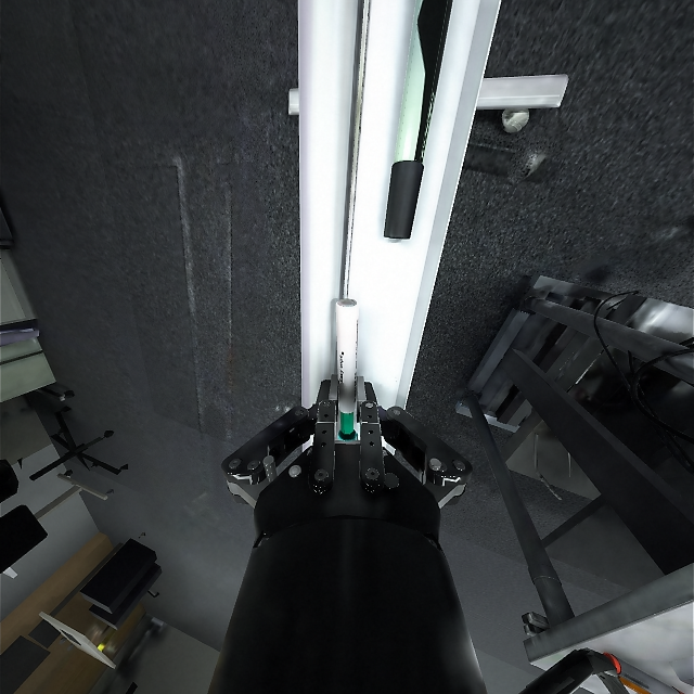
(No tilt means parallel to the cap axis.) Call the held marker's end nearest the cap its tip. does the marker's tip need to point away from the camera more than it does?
no

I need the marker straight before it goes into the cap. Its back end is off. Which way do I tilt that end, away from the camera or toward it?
Away from the camera.

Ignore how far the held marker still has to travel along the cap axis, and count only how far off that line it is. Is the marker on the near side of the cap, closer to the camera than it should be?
No

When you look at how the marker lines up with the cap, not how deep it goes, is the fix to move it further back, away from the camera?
No

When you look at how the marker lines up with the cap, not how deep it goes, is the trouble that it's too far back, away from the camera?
Yes
